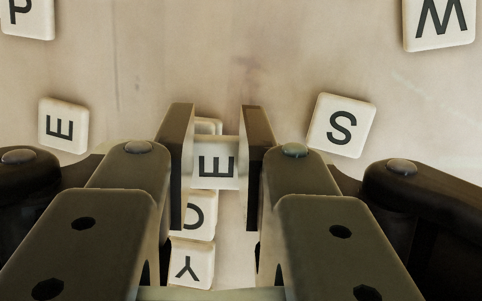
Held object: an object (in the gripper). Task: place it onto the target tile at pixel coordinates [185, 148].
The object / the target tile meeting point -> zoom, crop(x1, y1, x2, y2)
crop(50, 40, 290, 280)
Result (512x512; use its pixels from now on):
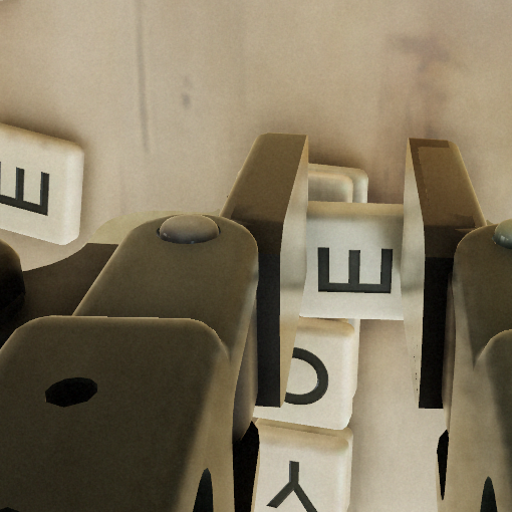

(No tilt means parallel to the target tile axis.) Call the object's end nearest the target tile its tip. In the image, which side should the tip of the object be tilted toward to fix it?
Right

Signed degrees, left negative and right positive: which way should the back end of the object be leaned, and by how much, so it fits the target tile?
-11.1°

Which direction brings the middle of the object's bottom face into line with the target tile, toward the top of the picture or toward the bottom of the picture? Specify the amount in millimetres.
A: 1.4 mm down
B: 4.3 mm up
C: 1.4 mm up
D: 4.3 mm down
C

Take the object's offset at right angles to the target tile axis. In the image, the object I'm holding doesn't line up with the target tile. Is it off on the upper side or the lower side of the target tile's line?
lower

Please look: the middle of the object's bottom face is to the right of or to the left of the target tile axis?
Right

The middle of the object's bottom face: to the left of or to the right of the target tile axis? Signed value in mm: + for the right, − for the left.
12.8

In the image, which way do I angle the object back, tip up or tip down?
Tip down

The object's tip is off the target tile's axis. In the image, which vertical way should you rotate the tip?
Down

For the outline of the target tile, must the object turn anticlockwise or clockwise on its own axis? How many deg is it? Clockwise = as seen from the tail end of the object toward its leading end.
Anticlockwise, 0.1°
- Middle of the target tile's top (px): (289, 230)
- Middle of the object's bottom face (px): (357, 255)
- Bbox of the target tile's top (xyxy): [233, 168, 347, 291]
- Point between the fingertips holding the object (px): (358, 207)
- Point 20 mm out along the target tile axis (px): (244, 274)
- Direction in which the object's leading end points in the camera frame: [-0.02, -0.51, 0.86]
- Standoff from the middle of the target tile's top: 5.8 mm
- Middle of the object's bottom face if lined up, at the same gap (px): (277, 242)
